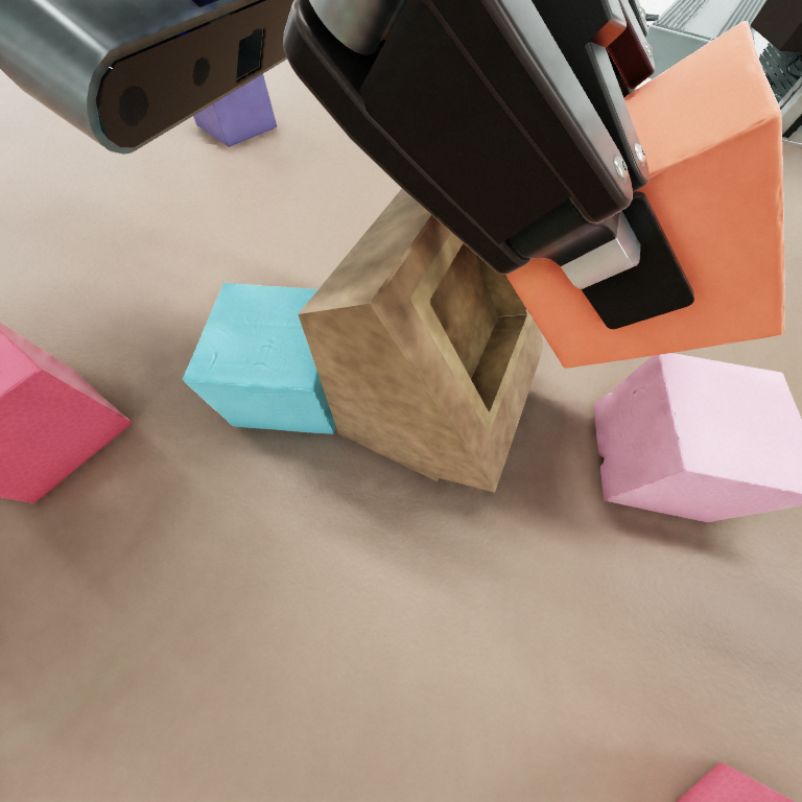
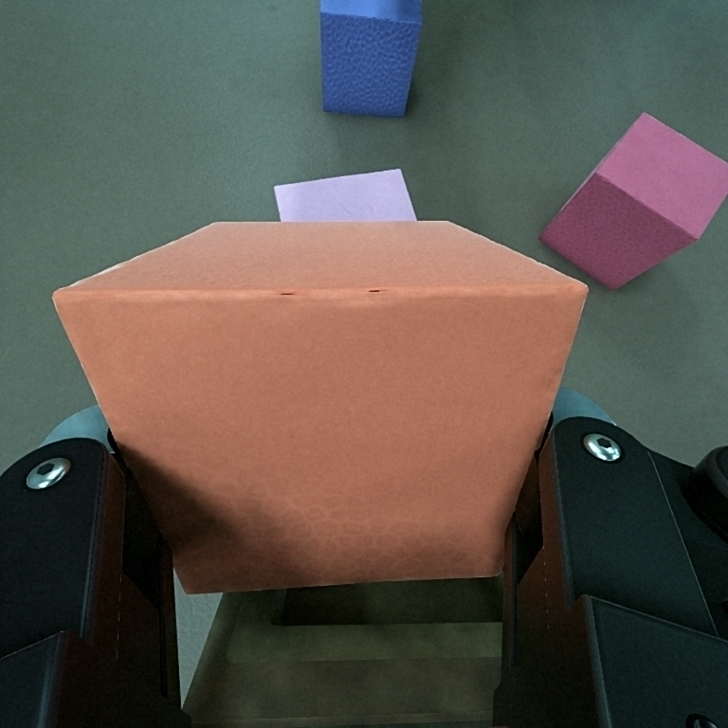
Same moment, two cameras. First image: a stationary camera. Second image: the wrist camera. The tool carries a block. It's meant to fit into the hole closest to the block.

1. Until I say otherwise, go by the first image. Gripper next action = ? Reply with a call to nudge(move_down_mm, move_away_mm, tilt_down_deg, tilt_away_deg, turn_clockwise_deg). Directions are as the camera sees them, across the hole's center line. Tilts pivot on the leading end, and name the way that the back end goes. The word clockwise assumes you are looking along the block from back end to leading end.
nudge(14.1, -11.8, 12, 4, 1)
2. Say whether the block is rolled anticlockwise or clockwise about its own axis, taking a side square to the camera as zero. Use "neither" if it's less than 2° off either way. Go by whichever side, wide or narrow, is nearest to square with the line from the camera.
anticlockwise
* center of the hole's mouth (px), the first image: (490, 310)
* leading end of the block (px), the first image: (545, 266)
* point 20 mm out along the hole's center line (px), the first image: (539, 305)
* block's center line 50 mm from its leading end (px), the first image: (715, 200)
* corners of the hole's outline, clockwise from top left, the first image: (492, 192), (527, 315), (488, 416), (429, 300)
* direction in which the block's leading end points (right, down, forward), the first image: [-0.68, 0.09, 0.72]
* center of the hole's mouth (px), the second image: (401, 518)
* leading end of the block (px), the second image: (344, 472)
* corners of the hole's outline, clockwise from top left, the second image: (302, 458), (471, 460), (569, 621), (269, 626)
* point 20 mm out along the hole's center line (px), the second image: (407, 460)
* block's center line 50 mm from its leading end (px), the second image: (338, 293)
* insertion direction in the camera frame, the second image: [-0.05, 0.95, 0.29]
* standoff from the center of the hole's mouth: 19.0 mm
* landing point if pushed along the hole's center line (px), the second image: (342, 529)
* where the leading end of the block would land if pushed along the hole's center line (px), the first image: (500, 274)
